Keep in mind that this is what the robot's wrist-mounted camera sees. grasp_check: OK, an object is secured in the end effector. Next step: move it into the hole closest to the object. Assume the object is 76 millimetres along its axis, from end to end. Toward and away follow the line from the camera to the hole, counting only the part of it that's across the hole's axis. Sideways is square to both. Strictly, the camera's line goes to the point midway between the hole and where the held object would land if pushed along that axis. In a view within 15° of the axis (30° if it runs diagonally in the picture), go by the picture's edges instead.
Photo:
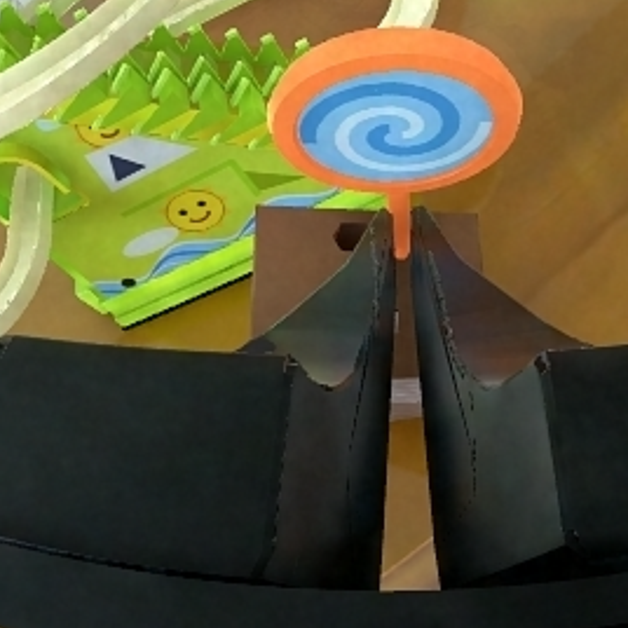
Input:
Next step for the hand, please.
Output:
Tilt the object's rear end 12.2° to the right, pivoting on its leading end. Shift the object 5.1 mm to the left and 2.4 mm further from the camera. Then push it straight in.
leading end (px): [400, 252]
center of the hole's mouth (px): [383, 238]
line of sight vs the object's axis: 23.7°
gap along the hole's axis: 2.7 mm
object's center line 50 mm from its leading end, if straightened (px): [454, 154]
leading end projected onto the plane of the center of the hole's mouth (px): [398, 256]
